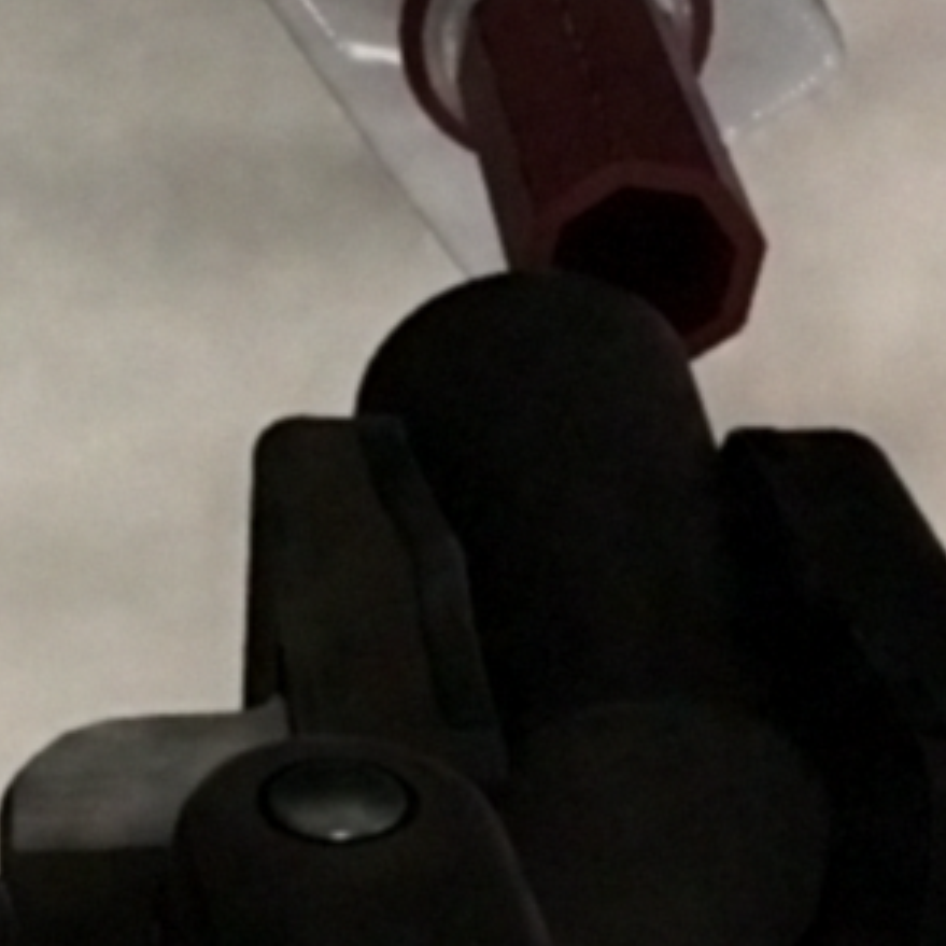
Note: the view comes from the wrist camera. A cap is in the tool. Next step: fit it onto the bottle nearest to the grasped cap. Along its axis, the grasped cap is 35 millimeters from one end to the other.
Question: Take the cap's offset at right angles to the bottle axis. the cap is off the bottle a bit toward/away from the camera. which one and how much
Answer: away, 2 mm
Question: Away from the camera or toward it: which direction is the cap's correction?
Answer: Toward the camera.
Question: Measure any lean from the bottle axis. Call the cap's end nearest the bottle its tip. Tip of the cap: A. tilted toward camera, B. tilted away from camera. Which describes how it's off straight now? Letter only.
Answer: A
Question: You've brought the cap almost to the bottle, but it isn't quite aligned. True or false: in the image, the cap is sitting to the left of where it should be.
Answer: True
